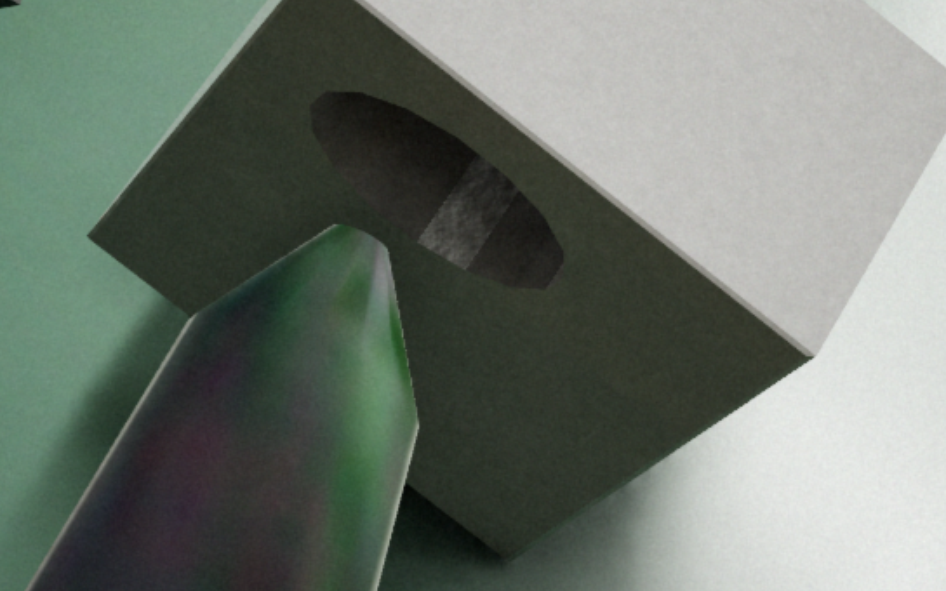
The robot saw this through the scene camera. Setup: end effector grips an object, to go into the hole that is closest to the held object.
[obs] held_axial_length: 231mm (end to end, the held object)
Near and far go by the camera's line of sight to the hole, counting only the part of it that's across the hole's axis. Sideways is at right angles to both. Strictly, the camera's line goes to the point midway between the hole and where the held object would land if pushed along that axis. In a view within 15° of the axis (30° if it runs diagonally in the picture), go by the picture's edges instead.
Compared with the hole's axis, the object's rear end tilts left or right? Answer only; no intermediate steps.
Right
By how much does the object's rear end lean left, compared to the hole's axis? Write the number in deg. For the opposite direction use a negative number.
-11
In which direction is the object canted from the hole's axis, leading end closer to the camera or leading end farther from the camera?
Closer
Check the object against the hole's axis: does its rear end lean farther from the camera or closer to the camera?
Farther
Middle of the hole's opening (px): [436, 191]
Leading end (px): [359, 240]
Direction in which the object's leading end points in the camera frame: [0.33, -0.81, 0.48]
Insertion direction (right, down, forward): [0.48, -0.71, 0.52]
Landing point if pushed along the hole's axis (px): [410, 168]
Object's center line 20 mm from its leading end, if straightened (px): [279, 355]
